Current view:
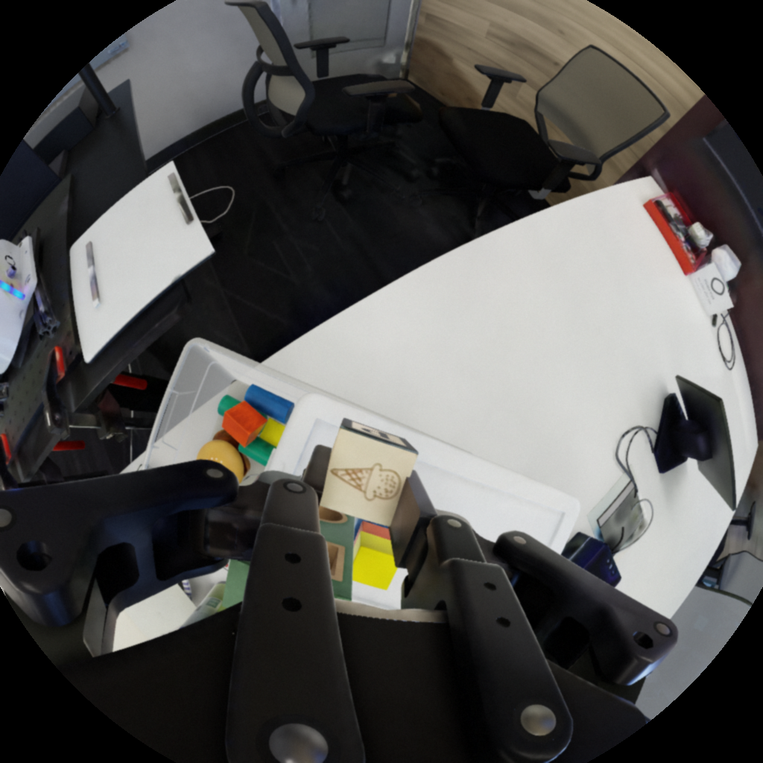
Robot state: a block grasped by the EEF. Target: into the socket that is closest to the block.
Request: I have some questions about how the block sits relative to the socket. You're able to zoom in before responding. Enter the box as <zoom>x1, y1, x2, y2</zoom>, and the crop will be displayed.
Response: <zoom>240, 390, 500, 650</zoom>
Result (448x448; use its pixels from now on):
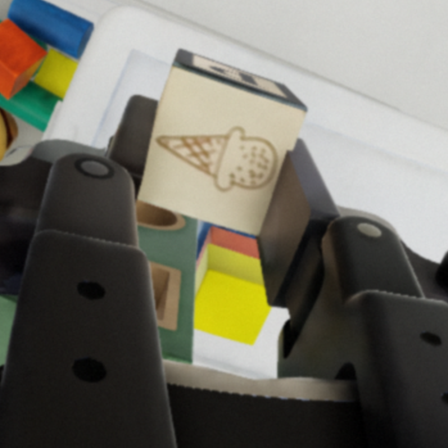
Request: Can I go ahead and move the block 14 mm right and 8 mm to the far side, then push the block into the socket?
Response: Not yet. That move goes the wrong way. Swing the block's back end 6° to the far side, pivoting on its leading end. Twist it 3° clockwise, as seen from its back end. Move the block 14 mm left and 8 mm to the far side. Then slide it straight in.
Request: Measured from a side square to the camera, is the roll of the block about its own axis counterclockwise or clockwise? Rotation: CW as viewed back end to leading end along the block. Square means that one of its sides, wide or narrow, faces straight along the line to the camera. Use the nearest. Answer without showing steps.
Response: Counterclockwise
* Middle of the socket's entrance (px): (110, 275)
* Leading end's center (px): (193, 195)
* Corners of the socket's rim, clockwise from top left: (68, 236), (170, 271), (163, 320), (37, 276)
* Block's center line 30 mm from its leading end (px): (236, 79)
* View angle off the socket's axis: 63°
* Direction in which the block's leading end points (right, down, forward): [-0.34, 0.94, -0.05]
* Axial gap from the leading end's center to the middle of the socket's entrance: 32 mm
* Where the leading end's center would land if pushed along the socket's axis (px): (156, 304)
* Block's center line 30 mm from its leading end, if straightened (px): (232, 76)
